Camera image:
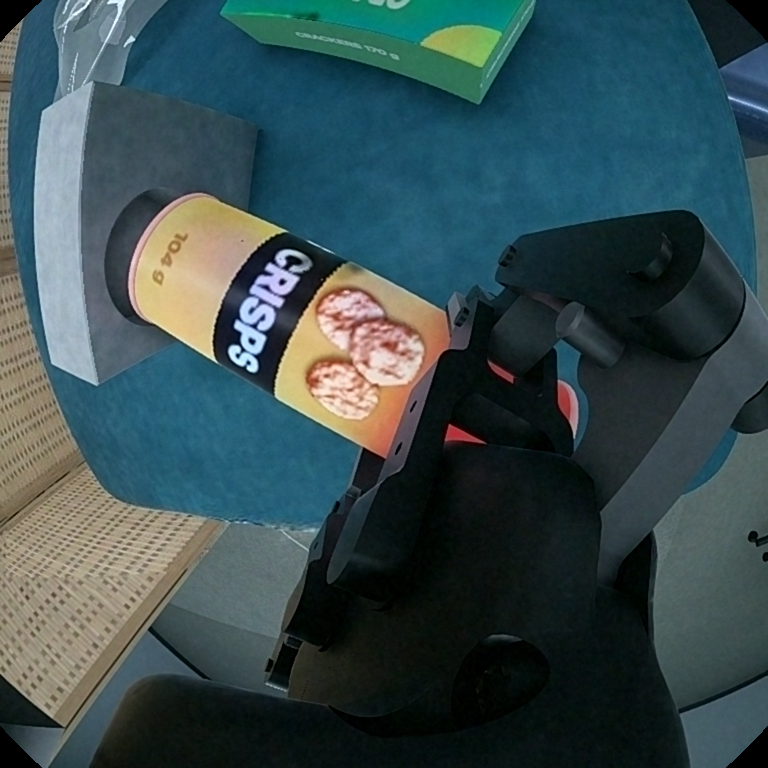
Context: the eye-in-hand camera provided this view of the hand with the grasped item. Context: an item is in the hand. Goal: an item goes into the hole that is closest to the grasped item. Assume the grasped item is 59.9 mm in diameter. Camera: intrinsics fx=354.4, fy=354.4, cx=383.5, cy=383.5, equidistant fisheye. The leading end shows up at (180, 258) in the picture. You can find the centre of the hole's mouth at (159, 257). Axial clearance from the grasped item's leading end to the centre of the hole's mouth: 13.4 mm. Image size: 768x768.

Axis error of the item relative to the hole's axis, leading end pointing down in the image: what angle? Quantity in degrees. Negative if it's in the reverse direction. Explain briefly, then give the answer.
Leading end at (180, 258)
50 mm back along its center line: (270, 306)
If it were straight, that would be at (276, 269)
The difference has a component of 38.0 px down in the image
At about 2.63 px/mm, that's 38.0 / 2.63 = 14.4 mm
Its back end leans asin(14.4 / 50) = 17° that way, so its leading end points up in the image
Answer: -17
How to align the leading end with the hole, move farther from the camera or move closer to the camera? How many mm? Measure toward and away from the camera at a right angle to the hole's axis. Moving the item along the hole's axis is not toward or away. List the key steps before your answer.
Leading end at (180, 258), hole at (159, 257)
Gap along the axis ≈ 13.4 mm
Pushed straight in, it lands at (160, 257)
Its miss has a component of 0.4 px farther from the camera
Scale that way ≈ 1.52 px/mm
Offset = 0.4 / 1.52 = 0.3 mm
Answer: closer, 0.3 mm
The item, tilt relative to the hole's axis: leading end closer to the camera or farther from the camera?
closer
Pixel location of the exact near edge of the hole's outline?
(104, 254)
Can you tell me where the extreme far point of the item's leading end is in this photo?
(216, 261)
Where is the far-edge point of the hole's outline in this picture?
(202, 260)
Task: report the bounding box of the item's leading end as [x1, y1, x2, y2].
[127, 192, 224, 321]
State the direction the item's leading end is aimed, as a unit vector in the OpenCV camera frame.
[-0.88, -0.48, -0.03]
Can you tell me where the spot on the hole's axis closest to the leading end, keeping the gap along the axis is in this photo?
(179, 258)
